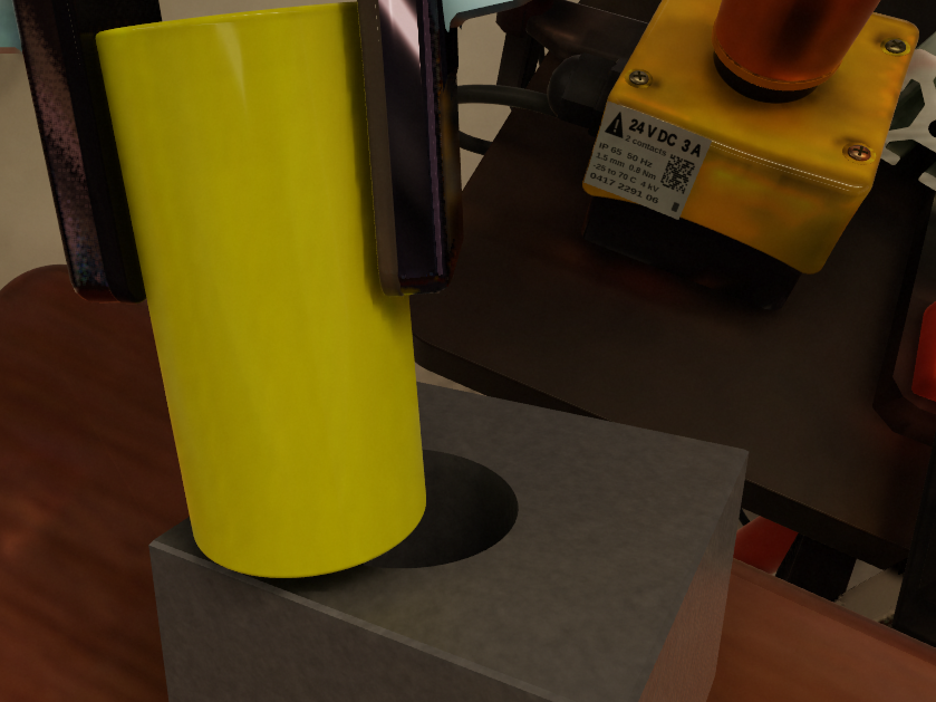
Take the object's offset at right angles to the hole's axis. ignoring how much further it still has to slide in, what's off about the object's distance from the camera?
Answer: it's too close
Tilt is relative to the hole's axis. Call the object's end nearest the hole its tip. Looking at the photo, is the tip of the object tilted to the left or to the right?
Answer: To the right.
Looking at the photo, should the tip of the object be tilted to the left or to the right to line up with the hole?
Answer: To the left.
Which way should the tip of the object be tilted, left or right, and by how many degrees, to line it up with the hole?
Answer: Left, 5 degrees
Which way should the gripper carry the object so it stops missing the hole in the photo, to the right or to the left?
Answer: It should carry it to the right.
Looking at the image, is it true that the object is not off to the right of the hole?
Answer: Yes
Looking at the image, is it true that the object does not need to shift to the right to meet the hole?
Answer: No
